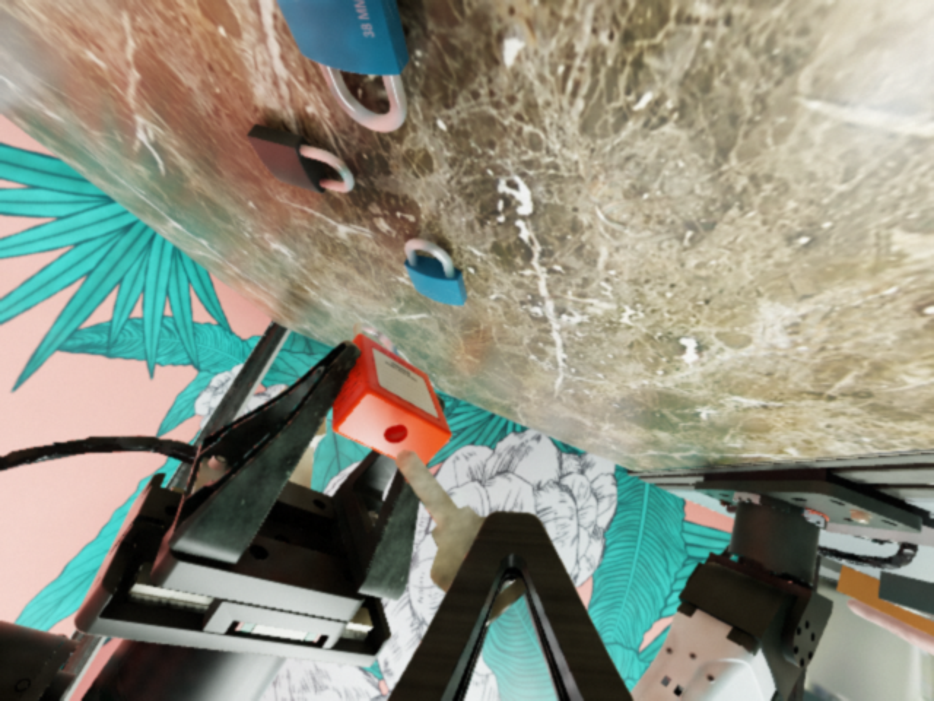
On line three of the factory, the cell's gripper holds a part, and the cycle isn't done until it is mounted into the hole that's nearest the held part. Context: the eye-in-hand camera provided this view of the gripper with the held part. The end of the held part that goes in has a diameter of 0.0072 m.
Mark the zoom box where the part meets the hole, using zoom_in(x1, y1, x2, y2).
zoom_in(340, 380, 490, 530)
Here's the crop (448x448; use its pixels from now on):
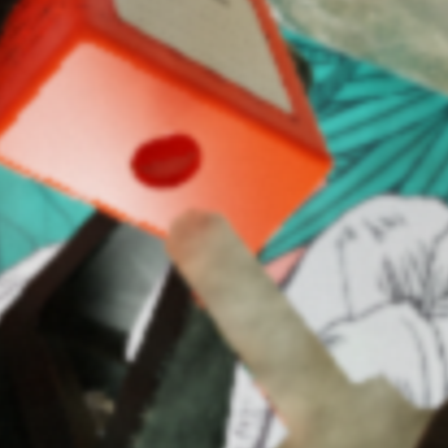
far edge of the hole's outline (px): (172, 188)
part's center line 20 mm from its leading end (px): (275, 346)
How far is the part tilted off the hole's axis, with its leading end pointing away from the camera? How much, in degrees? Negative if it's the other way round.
-6
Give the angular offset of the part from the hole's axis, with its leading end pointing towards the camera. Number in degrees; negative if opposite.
6
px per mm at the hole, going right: 8.7
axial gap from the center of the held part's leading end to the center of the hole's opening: 10.3 mm
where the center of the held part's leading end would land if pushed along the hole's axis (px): (170, 161)
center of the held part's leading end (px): (183, 219)
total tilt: 19°
